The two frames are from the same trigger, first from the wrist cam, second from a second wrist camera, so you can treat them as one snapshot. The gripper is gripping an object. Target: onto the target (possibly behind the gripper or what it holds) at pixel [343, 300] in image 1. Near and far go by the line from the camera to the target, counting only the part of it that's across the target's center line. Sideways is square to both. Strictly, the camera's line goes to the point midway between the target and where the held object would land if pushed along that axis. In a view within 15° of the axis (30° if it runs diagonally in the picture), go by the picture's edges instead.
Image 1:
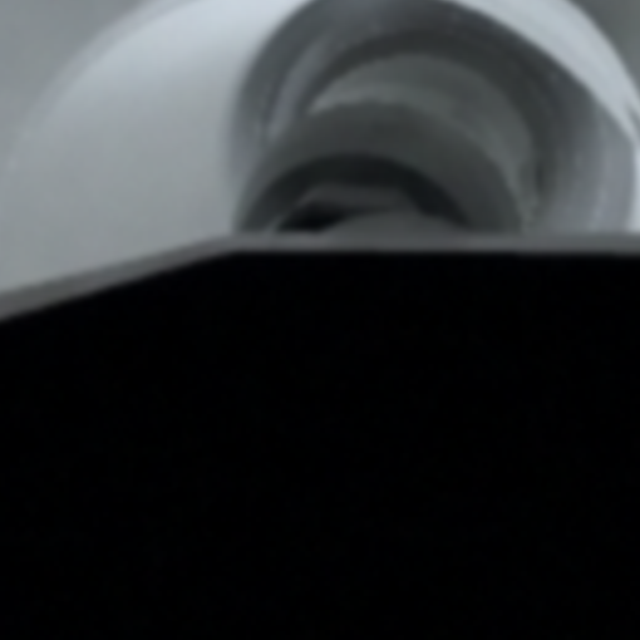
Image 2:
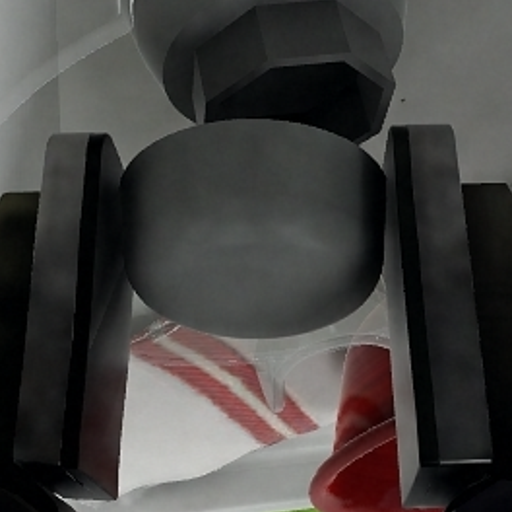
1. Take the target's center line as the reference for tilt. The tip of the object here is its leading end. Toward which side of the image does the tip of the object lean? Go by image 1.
Left
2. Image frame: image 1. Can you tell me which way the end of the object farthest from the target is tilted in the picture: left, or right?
Right
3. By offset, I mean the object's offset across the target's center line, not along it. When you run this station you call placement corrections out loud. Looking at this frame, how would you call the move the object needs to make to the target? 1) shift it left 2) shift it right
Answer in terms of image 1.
1
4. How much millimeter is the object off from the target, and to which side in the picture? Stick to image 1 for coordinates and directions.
7.5 mm to the right
